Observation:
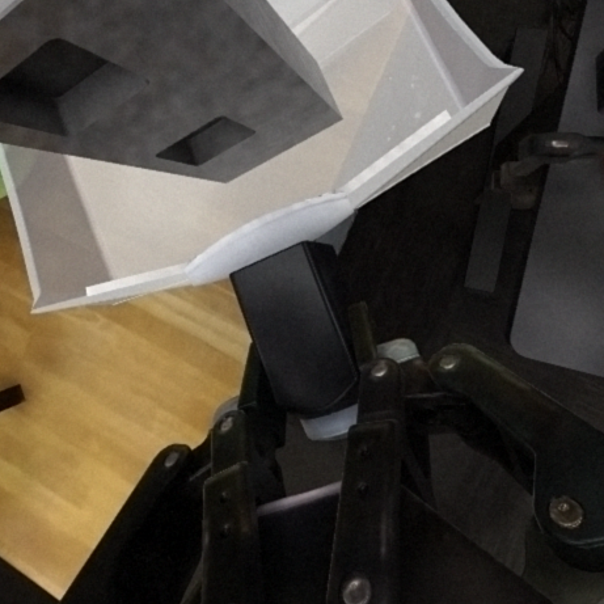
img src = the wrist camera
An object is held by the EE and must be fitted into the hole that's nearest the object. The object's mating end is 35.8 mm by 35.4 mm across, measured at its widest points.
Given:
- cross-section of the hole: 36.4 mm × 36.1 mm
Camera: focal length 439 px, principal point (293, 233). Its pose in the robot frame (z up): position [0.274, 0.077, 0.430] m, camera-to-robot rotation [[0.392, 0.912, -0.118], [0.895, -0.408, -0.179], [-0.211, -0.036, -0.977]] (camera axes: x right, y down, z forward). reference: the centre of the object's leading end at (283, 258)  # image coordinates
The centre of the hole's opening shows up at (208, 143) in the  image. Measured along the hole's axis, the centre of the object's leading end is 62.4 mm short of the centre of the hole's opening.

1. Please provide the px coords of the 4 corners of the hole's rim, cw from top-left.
(152, 156), (221, 114), (257, 132), (197, 166)
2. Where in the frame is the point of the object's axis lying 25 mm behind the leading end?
(304, 317)
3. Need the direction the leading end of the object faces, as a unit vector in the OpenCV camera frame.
[-0.34, -0.92, 0.21]
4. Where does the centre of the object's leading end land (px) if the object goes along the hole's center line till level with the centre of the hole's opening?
(226, 123)
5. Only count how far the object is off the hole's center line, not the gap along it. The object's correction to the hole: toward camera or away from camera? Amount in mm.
Away from camera, 13.1 mm.
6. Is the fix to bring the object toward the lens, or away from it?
Away from the lens, 13.1 mm.
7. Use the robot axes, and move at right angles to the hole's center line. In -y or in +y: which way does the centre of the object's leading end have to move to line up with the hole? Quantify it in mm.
-y, 13.6 mm
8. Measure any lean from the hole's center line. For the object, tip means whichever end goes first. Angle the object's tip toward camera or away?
toward
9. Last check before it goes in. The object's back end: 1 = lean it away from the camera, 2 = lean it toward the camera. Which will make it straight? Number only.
1
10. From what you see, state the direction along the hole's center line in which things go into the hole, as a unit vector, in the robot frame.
[-1.00, 0.00, 0.00]
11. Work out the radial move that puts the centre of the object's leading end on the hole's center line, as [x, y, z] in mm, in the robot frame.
[0.0, -13.6, -10.1]
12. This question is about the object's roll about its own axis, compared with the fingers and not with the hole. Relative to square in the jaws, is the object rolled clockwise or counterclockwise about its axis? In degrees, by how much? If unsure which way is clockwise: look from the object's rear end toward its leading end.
counterclockwise, 8°
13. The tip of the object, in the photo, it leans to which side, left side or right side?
right
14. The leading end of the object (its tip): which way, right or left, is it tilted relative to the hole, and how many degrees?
Right, 3°
